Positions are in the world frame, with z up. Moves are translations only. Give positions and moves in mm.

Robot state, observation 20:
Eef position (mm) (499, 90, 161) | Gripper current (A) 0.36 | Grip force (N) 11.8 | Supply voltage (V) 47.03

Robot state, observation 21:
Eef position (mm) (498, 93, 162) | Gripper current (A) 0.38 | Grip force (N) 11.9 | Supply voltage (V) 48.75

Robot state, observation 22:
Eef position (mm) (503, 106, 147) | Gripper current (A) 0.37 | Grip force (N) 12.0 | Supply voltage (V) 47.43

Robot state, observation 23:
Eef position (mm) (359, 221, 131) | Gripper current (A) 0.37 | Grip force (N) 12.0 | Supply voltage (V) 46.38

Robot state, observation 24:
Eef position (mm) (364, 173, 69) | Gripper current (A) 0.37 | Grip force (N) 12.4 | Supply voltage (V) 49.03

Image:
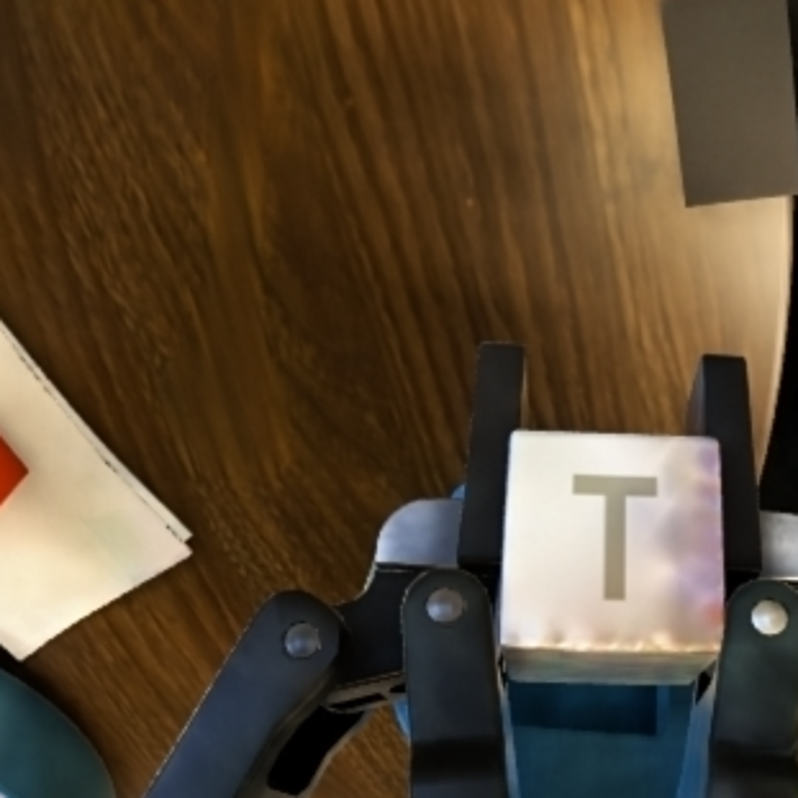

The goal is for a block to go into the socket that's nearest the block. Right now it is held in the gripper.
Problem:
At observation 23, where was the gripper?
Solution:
(359, 221, 131)
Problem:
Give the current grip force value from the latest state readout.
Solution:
12.4 N
